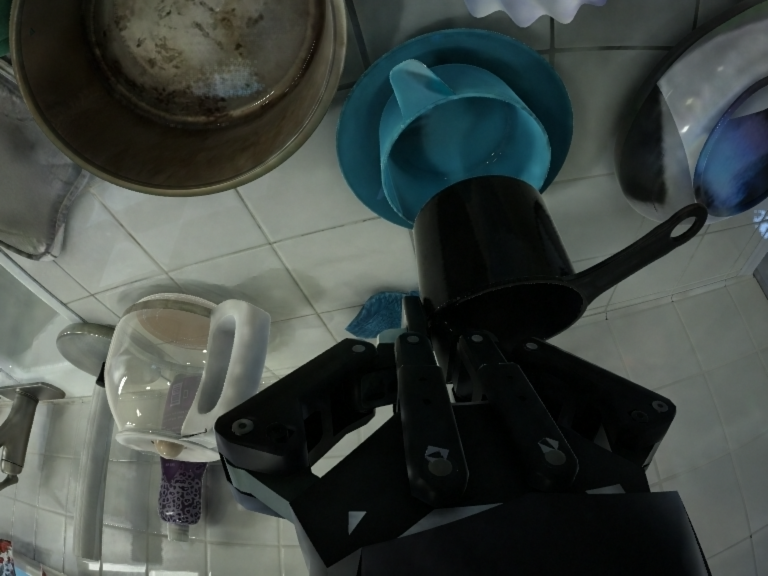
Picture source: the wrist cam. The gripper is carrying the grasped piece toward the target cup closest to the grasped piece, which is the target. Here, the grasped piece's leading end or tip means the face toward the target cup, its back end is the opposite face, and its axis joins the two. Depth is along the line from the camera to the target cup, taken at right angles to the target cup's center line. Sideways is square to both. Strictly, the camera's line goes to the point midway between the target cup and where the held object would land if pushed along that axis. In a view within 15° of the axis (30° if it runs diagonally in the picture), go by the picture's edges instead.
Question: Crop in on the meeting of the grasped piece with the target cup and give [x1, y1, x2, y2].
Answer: [230, 0, 640, 410]
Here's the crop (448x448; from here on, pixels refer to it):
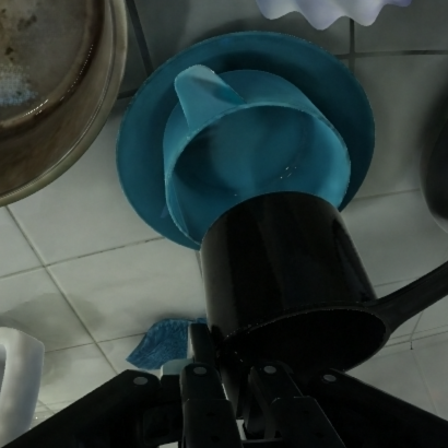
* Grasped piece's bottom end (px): (272, 240)
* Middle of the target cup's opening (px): (262, 188)
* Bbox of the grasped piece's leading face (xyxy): [201, 188, 339, 281]
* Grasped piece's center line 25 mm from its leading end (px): (284, 283)
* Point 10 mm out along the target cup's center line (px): (267, 201)
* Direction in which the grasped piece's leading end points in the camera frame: [-0.08, -0.86, 0.51]
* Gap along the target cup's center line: 21.8 mm
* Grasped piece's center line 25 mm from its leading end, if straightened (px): (285, 280)
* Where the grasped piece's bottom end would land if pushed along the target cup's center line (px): (261, 210)
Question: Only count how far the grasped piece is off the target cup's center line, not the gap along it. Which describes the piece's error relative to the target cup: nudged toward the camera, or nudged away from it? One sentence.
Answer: It's nudged away from the camera.
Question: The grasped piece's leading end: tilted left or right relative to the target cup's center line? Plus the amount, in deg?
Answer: 3 degrees right
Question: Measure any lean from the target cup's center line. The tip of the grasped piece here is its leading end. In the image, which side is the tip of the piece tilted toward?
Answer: Right
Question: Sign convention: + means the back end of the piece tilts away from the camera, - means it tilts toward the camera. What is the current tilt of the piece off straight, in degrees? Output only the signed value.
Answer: +5
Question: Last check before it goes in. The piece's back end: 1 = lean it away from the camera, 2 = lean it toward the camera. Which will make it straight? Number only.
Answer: 2
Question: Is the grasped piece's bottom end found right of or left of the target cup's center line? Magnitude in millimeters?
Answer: 4.2 mm left
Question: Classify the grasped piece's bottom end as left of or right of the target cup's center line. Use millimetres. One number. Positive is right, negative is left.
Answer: -4.2
